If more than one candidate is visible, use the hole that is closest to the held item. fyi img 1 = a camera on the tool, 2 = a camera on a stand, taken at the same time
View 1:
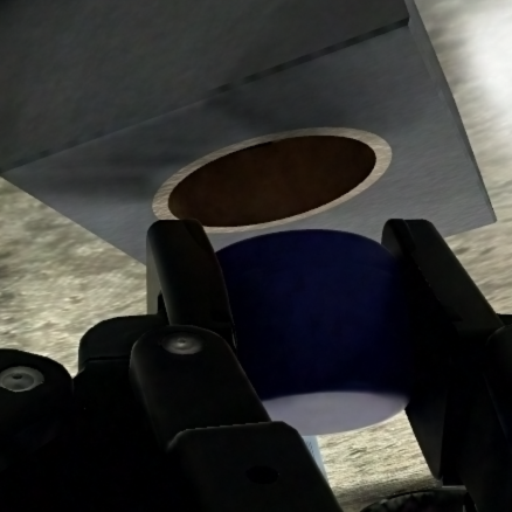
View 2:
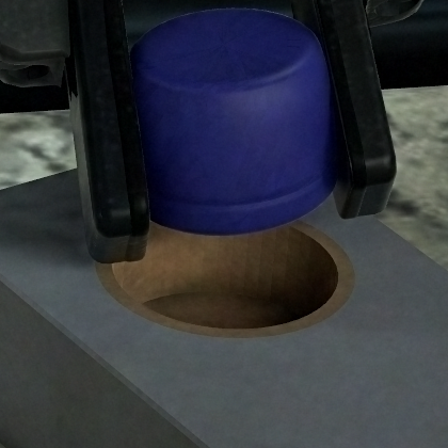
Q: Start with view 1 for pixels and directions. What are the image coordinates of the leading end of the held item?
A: [291, 264]
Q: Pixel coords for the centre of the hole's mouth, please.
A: [271, 184]
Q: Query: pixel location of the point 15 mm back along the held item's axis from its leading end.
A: [302, 362]
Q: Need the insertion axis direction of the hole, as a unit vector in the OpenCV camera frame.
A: [-0.17, -0.88, 0.44]
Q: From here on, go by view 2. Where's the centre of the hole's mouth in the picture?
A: [225, 268]
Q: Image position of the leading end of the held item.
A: [232, 190]
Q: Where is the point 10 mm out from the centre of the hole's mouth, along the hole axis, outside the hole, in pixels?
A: [230, 209]
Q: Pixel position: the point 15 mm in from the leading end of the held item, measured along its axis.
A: [225, 97]
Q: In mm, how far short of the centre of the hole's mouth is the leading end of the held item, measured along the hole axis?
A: 13 mm
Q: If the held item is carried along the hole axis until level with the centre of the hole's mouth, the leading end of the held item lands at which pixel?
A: [225, 269]
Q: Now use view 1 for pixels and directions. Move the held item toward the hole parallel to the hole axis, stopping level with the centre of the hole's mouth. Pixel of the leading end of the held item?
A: [271, 185]
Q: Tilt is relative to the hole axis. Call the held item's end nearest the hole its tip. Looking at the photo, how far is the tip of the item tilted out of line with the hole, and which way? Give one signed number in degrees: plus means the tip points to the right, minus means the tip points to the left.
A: 8°
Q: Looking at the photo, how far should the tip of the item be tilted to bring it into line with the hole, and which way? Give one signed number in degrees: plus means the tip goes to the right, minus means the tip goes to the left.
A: -8°
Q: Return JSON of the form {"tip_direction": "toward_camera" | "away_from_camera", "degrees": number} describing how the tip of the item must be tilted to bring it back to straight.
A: {"tip_direction": "toward_camera", "degrees": 4}
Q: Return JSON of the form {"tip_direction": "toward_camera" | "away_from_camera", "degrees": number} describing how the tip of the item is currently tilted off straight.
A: {"tip_direction": "away_from_camera", "degrees": 4}
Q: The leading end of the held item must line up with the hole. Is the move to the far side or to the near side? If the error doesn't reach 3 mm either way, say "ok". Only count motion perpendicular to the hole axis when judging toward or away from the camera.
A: ok
